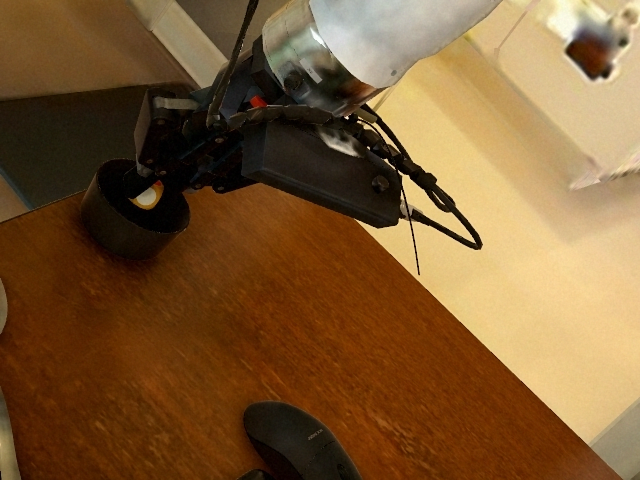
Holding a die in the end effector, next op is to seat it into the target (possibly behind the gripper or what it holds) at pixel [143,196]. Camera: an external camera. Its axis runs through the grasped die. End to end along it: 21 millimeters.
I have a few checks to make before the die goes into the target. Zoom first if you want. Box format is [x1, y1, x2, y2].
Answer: [30, 70, 230, 270]
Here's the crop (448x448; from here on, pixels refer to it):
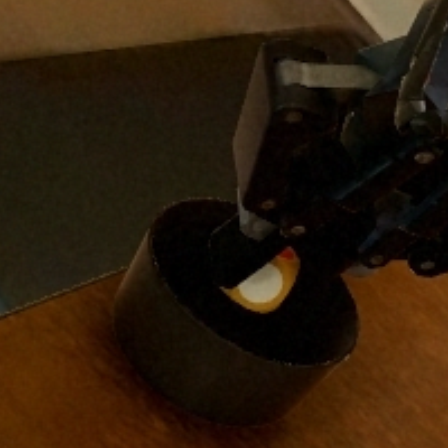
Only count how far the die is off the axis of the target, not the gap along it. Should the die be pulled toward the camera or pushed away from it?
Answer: pushed
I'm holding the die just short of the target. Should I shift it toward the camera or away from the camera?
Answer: I should shift it away from the camera.
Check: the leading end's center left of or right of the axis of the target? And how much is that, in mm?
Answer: 0.9 mm left
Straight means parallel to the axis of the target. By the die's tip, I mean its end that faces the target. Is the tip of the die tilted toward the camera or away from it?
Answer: toward
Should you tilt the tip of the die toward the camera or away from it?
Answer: away
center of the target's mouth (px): (254, 283)
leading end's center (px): (241, 295)
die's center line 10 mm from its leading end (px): (257, 272)
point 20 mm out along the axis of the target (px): (283, 243)
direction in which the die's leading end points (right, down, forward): [-0.56, 0.78, 0.27]
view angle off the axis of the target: 58°
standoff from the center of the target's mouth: 2.4 mm
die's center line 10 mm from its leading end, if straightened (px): (256, 275)
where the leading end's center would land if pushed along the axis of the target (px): (238, 300)
